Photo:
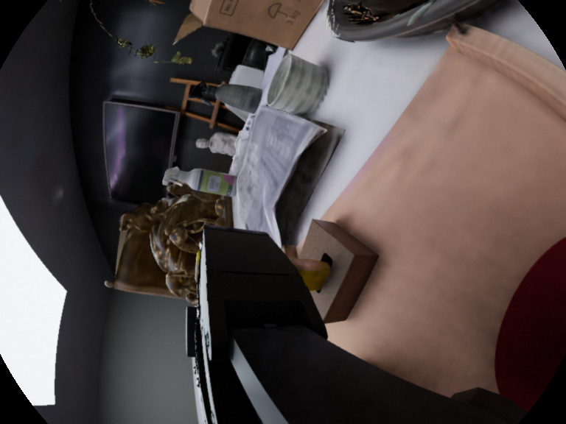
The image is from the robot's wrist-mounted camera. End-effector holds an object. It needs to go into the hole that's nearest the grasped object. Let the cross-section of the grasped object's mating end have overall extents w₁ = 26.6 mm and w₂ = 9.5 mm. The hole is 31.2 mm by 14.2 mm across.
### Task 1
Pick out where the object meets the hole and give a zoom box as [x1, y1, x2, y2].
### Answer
[270, 230, 370, 330]
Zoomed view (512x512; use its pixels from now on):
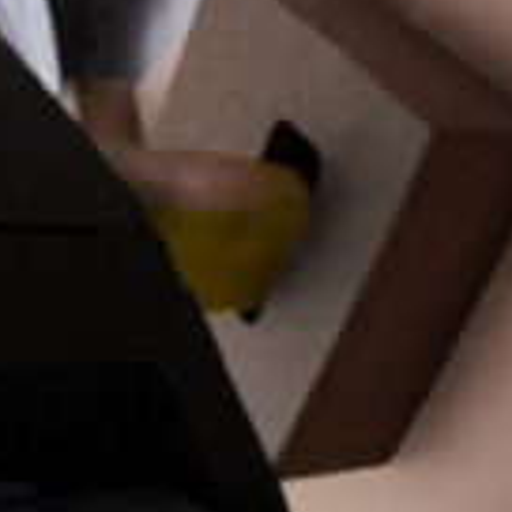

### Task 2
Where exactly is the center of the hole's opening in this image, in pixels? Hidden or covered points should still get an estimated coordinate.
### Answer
(265, 223)

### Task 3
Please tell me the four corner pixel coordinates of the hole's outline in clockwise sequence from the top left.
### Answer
(278, 110), (327, 159), (251, 333), (211, 278)

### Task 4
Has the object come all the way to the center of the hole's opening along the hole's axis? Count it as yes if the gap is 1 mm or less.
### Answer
Yes

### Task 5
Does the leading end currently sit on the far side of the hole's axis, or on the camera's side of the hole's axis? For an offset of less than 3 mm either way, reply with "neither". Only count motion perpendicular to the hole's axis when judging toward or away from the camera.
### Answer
Camera's side

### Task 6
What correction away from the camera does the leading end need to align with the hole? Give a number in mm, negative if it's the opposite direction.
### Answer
4.7

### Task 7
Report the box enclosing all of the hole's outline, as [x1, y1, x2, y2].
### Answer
[211, 110, 327, 333]

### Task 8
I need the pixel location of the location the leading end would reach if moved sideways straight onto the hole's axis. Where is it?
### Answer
(261, 223)

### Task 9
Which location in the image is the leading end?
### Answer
(279, 239)

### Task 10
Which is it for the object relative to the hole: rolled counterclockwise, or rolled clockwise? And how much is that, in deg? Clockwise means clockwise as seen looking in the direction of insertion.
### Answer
7° clockwise

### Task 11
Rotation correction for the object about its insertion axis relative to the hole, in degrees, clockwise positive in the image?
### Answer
-7

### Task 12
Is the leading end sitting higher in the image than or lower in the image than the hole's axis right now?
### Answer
Lower

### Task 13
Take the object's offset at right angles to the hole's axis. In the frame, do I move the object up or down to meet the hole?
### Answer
up

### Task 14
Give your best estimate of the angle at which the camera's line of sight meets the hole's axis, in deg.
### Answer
55

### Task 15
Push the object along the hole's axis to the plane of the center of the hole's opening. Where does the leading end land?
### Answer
(283, 239)

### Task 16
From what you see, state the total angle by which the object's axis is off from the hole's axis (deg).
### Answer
3

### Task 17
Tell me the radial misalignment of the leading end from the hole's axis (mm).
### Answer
5.2
